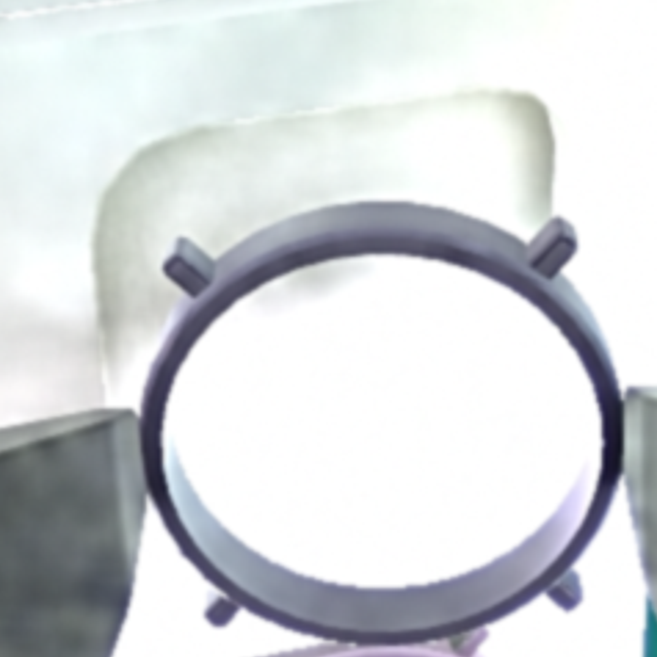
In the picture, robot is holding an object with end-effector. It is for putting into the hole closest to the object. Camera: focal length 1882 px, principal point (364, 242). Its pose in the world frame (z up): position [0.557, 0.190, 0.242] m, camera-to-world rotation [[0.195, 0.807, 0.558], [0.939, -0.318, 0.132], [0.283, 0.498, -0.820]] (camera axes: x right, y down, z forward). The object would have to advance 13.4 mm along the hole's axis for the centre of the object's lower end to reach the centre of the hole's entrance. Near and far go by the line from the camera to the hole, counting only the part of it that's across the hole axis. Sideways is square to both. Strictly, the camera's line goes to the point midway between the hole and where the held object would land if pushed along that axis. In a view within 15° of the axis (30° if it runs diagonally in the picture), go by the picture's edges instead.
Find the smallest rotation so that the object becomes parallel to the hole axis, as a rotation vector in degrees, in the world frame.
[-15, 9, 0]

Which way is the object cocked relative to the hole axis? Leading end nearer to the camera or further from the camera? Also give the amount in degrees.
12° further

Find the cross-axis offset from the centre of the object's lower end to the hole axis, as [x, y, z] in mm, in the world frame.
[-0.9, 0.1, 0.0]

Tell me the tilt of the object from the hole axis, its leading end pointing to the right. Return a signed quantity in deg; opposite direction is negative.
13

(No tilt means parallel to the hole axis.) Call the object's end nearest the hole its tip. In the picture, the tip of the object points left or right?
right
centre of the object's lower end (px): (381, 412)
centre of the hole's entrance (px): (343, 331)
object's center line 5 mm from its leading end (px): (381, 438)
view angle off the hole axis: 37°
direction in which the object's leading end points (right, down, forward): [0.01, -0.43, 0.90]
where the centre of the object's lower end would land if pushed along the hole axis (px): (344, 338)
